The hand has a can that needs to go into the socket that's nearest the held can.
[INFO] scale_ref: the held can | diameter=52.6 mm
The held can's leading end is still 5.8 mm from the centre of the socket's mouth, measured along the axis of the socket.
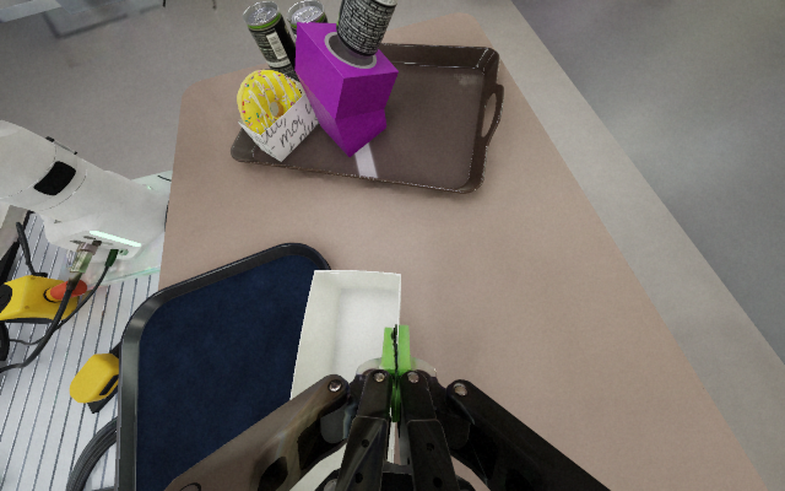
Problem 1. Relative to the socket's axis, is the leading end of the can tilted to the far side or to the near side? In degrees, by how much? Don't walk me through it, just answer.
far side, 6°
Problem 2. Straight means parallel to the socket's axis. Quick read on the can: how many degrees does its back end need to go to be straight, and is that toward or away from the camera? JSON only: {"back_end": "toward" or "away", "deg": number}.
{"back_end": "away", "deg": 6}
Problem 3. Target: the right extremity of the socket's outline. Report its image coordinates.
(373, 60)
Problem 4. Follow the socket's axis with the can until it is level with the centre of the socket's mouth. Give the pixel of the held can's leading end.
(354, 50)
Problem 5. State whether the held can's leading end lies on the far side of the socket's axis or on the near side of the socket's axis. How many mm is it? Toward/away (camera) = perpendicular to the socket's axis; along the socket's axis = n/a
Can't tell exactly from this view: probably between 1 mm to the near side and 11 mm to the far side. A closer look or another angle would help.
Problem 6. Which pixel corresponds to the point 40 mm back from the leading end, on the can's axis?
(367, 8)
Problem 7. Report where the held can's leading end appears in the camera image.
(355, 45)
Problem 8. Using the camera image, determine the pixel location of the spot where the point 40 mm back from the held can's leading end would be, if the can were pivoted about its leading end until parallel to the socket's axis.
(364, 4)
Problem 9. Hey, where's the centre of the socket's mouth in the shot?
(351, 50)
